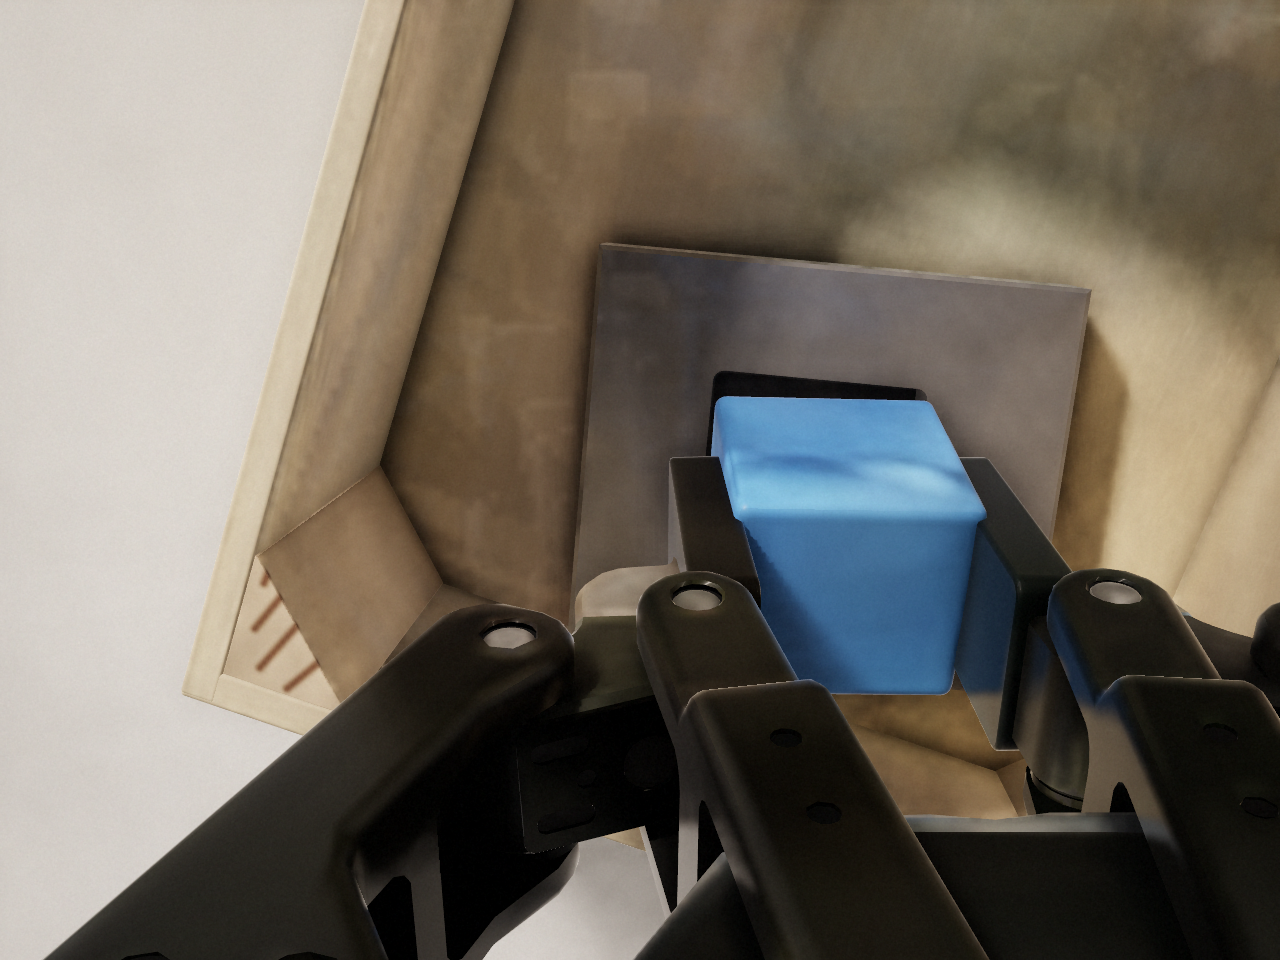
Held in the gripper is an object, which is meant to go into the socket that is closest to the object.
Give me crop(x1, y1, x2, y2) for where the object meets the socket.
crop(660, 280, 1060, 680)
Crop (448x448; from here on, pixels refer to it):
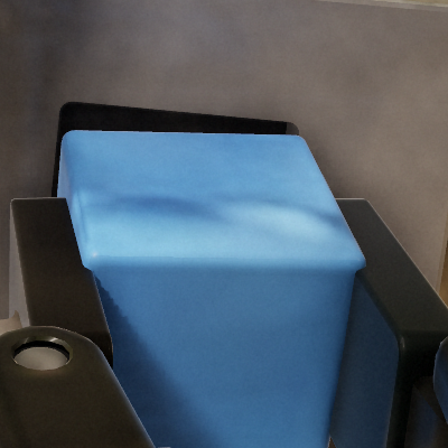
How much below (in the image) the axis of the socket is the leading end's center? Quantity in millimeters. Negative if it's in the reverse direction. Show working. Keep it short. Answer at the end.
Leading end at [171, 228], socket at [167, 222]
Gap along the axis ≈ 5.6 mm
Pushed straight in, it lands at [168, 220]
Its miss has a component of 2.4 px up in the image
Scale that way ≈ 7.68 px/mm
Offset = 2.4 / 7.68 = 0.3 mm
=> -0.3
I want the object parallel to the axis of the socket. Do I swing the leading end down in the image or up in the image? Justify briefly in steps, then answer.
Leading end at [171, 228]
20 mm back along its center line: [198, 319]
If it were straight, that would be at [184, 265]
The difference has a component of 55.9 px down in the image
At about 8.73 px/mm, that's 55.9 / 8.73 = 6.4 mm
Its back end leans asin(6.4 / 20) = 19° that way, so its leading end points up in the image
=> Down
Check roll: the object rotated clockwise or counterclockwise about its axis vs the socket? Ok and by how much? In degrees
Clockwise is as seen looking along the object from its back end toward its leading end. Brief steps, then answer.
Across its leading end, its midline runs from [53, 226] to [288, 231]
Matched to the socket, that would run from [53, 222] to [287, 235]
So it's rolled about 2° counterclockwise
=> Counterclockwise, 2°
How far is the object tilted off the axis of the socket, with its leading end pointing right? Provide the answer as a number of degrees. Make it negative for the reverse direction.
-5
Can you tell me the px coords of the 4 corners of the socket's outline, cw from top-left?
[60, 100], [300, 123], [271, 341], [38, 318]
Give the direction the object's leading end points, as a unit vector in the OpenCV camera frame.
[-0.04, -0.50, 0.86]
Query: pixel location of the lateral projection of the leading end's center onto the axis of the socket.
[170, 231]
